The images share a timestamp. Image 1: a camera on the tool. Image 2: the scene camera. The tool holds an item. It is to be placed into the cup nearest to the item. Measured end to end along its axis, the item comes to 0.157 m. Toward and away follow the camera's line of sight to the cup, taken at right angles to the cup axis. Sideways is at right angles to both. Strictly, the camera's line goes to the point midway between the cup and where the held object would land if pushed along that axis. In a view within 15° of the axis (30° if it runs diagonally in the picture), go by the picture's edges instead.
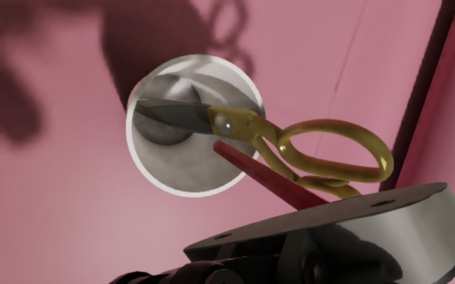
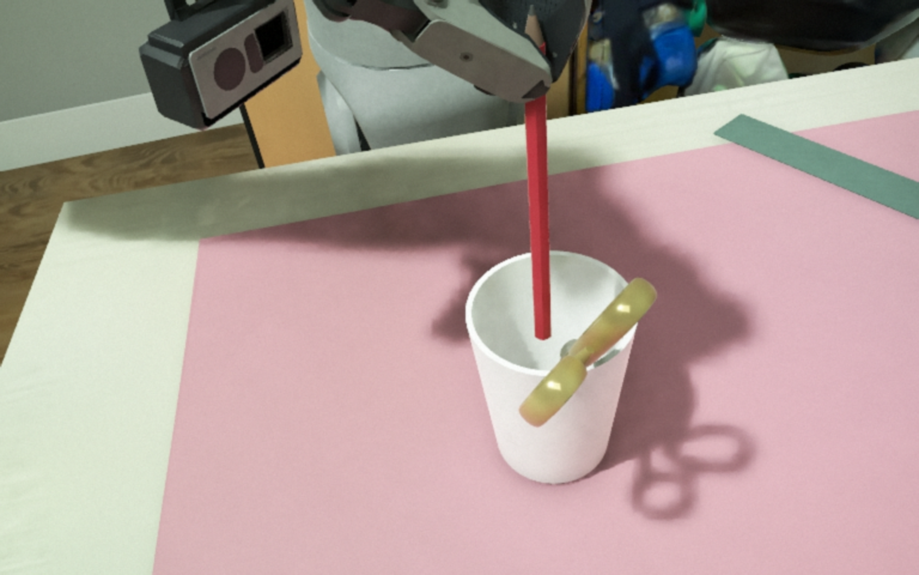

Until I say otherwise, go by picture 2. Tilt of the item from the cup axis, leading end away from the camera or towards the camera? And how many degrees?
1° towards
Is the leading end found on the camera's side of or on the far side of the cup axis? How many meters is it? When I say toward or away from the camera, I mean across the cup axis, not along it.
0.016 m to the camera's side
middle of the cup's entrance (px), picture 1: [199, 127]
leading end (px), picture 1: [219, 146]
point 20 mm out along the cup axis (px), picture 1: [208, 132]
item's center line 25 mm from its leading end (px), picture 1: [232, 154]
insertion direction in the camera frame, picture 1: [-0.30, -0.17, 0.94]
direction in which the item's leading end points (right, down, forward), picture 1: [-0.29, -0.16, 0.94]
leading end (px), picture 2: [542, 333]
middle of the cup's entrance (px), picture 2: [550, 309]
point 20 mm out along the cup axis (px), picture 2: [550, 279]
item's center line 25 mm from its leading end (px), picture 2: [541, 295]
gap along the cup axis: 0.000 m
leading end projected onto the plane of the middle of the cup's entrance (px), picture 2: [543, 334]
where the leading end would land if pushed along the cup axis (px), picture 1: [219, 146]
